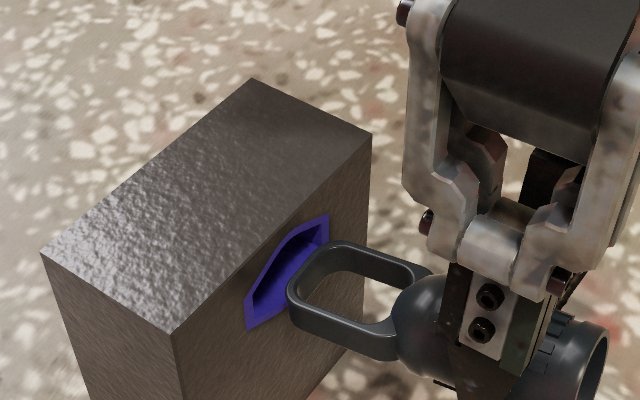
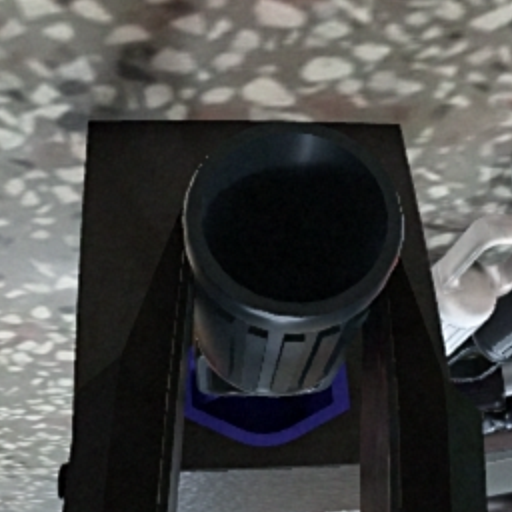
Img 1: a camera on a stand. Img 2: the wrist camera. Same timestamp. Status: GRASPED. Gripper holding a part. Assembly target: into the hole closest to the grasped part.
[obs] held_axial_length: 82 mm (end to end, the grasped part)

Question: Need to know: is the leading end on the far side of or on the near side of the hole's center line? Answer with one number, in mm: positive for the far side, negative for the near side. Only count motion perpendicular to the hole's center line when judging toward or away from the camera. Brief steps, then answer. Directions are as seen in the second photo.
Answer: The second photo: leading end at (261, 374), hole at (261, 382)
The first photo: leading end at (303, 276), hole at (288, 270)
Let g be the gap along the axis, d the offset away from the second photo's camera, and s the offset to the right in the second photo
s ≈ -0.5 mm
In the second photo it looks 1.6 mm out along the axis: 0.4 g + 0.92 d = 1.6
In the first photo it looks 4.5 mm out along the axis: 0.92 g + 0.25 d - 0.31 s = 4.5
Solving: g = 4.8 mm, d = -0.4 mm
So: -0.4

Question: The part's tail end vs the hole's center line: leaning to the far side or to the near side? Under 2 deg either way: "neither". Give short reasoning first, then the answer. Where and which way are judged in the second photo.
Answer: If it were straight, the part would be seen about 24° from end-on
It's seen about 14° from end-on
Its tail end leans 24 - 14 = 10° to the near side, so its leading end points to the far side
So: near side

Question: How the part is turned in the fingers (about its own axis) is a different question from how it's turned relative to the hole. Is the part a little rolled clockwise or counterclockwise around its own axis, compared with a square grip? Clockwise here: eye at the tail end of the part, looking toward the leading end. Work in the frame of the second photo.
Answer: counterclockwise
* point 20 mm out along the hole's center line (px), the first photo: (347, 303)
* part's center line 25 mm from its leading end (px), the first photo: (381, 305)
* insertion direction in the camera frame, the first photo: [-0.81, -0.42, 0.40]
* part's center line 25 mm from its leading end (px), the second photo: (268, 343)
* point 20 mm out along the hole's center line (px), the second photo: (272, 344)
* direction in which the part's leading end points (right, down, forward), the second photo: [0.01, 0.33, 0.94]
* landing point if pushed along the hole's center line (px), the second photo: (259, 382)
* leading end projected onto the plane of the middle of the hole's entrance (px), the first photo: (290, 268)

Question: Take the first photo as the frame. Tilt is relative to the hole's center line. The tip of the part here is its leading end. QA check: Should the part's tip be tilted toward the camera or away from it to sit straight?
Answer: The tip should be tilted 6° toward the camera.

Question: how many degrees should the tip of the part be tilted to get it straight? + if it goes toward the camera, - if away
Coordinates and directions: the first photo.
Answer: +6°

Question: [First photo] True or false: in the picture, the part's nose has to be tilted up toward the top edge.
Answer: True

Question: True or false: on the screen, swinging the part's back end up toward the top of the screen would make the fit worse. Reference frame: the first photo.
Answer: True
